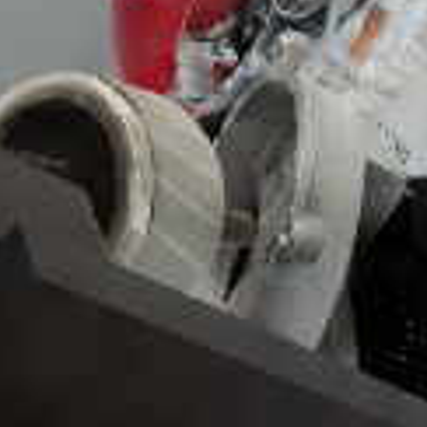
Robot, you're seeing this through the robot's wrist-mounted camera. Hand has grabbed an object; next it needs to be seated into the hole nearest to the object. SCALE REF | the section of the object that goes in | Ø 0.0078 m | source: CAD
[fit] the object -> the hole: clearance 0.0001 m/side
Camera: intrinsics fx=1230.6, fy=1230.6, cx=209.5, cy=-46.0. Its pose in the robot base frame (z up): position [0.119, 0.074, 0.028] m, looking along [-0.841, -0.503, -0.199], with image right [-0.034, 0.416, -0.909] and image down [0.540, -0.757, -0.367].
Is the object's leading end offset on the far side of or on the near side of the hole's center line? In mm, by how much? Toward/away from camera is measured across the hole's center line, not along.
Unclear from this view: probably between 2.0 mm to the near side and 8.0 mm to the far side. I'd look again from closer, or from another side.
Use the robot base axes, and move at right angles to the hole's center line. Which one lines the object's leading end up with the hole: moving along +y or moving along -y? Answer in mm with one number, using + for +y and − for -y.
-1.2
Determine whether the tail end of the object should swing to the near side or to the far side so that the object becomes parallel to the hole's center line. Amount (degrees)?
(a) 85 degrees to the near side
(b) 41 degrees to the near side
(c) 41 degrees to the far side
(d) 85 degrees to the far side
c
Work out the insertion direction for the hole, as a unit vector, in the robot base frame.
[0.00, 0.00, -1.00]
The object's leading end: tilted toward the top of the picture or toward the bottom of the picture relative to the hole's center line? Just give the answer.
up
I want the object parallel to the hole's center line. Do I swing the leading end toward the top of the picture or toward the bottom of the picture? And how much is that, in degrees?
down, 5 degrees
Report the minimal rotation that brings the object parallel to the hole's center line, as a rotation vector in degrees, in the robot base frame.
[24, -33, 0]
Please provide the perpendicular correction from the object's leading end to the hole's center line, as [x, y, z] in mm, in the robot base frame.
[1.6, -1.2, 0.0]
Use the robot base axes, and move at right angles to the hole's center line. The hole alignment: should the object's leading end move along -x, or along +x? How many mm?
+x, 1.6 mm
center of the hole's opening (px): [272, 251]
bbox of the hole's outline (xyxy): [264, 233, 280, 269]
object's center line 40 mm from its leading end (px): [134, 210]
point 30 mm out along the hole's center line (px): [148, 206]
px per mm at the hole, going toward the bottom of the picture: 4.6
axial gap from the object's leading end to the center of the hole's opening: 7.9 mm
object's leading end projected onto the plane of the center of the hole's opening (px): [274, 242]
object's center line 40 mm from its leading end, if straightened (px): [74, 170]
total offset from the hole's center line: 2.0 mm
